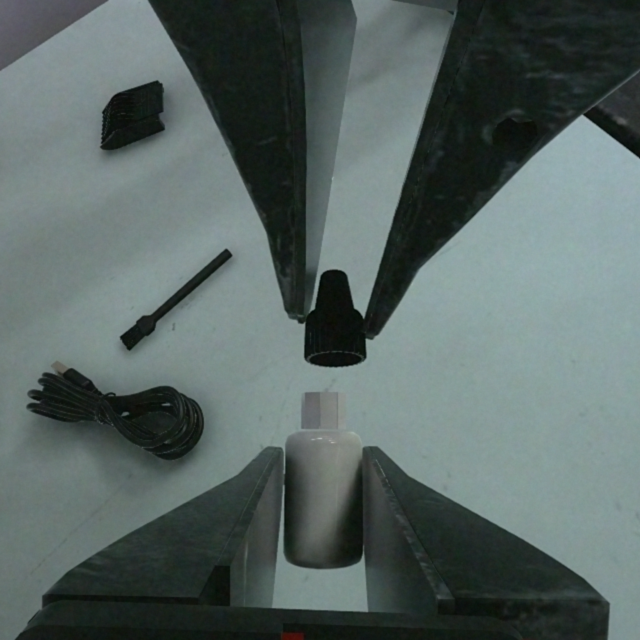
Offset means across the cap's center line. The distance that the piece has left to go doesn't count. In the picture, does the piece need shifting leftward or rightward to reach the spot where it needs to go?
It needs shifting rightward.
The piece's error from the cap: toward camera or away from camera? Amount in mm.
Away from camera, 9 mm.
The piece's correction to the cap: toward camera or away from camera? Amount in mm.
Toward camera, 9 mm.
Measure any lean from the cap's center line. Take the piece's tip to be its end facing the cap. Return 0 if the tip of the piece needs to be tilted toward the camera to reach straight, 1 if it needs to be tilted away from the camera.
1
